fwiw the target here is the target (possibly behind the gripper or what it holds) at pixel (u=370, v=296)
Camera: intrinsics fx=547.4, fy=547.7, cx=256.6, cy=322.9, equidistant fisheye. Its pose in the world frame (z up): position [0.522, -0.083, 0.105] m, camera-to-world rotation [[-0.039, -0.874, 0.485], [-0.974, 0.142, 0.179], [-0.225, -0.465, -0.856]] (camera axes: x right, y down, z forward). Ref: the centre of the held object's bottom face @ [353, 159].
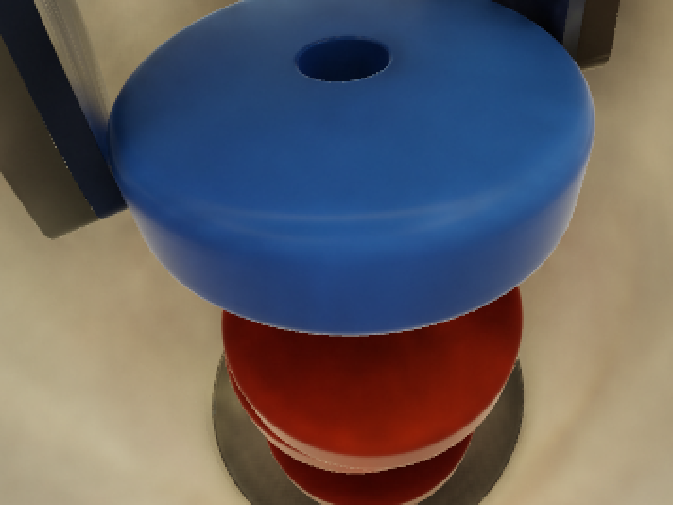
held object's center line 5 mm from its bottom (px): [348, 110]
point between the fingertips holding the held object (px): [313, 85]
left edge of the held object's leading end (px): [146, 184]
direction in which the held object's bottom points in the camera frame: [0.19, 0.56, 0.81]
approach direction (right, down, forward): [0.23, 0.47, 0.86]
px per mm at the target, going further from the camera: 7.4
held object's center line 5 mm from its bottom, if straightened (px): [347, 115]
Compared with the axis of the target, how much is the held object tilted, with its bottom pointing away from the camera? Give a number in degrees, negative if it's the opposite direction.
-6
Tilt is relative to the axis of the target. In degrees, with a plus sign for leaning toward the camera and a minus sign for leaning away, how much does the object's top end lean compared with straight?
-6°
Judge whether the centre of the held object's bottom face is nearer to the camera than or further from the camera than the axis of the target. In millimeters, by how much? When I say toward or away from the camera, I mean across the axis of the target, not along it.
0.5 mm further
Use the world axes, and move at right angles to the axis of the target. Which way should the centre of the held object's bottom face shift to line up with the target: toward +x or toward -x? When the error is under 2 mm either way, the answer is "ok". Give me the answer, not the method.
ok
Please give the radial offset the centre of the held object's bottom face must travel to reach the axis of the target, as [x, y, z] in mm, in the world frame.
[-0.5, -0.1, 0.0]
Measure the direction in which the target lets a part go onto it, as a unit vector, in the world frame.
[0.00, 0.00, -1.00]
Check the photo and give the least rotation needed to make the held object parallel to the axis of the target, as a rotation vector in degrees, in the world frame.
[-2, -6, 0]
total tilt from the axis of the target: 6 degrees
